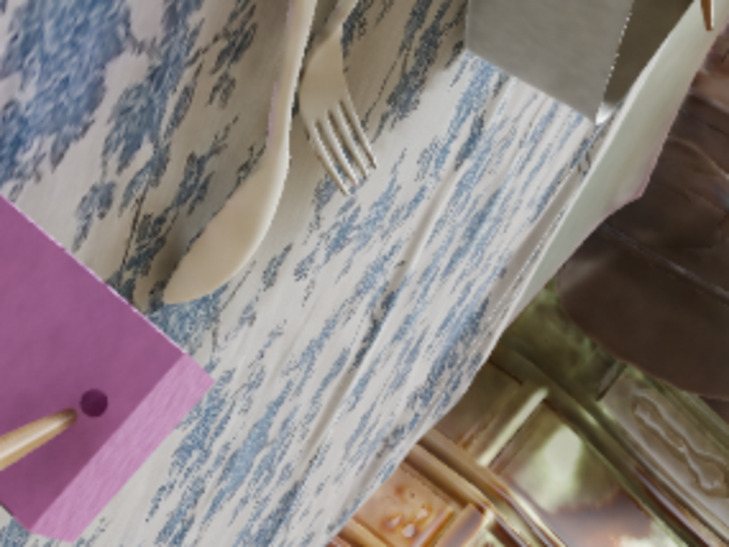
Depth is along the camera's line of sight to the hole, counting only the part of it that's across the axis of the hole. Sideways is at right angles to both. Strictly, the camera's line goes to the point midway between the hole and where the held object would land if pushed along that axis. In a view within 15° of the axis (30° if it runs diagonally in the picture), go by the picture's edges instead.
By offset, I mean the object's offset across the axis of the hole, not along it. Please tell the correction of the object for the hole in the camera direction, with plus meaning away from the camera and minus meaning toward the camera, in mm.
-2.1 mm
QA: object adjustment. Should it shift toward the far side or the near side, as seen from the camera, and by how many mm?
Near side, 2.1 mm
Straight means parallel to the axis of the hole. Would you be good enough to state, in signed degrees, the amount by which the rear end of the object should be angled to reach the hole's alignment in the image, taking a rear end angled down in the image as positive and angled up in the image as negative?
-15.1°
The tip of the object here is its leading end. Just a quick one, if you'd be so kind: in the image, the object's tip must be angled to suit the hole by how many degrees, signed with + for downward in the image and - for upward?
+15.1°
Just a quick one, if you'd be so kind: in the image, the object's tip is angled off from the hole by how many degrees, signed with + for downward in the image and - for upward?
-15.1°
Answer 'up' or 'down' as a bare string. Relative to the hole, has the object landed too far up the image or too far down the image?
down
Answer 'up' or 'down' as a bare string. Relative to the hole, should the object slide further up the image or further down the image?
up
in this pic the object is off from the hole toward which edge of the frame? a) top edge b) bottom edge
b
